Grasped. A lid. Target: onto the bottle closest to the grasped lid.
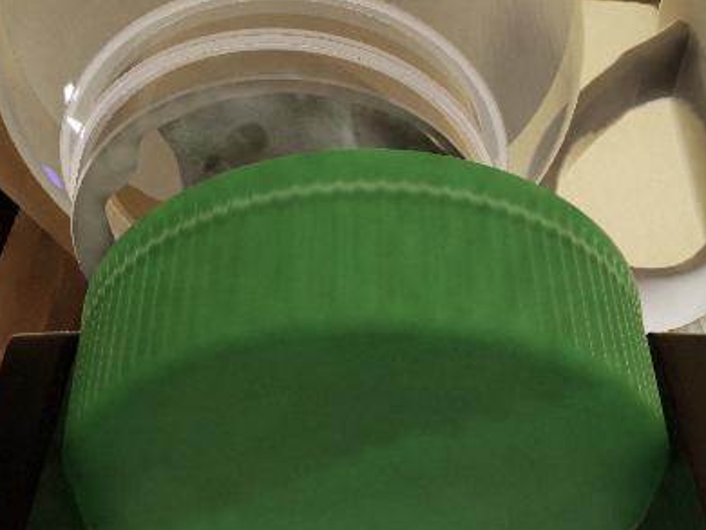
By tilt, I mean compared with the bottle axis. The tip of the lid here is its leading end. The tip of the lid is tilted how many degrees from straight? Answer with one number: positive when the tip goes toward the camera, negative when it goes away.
+4°

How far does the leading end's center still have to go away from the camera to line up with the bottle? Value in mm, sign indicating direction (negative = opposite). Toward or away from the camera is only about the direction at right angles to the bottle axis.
0

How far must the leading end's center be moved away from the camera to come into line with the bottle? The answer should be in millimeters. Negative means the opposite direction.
0
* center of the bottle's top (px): [286, 251]
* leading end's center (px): [364, 348]
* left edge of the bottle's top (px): [71, 251]
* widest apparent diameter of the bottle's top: 428 px
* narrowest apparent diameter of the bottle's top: 303 px
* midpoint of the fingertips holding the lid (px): [365, 368]
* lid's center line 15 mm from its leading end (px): [366, 469]
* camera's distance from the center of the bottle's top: 13.0 cm
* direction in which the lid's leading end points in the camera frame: [-0.03, -0.81, 0.58]
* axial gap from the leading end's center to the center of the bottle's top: 15 mm
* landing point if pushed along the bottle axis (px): [360, 248]
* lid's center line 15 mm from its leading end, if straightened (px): [368, 464]
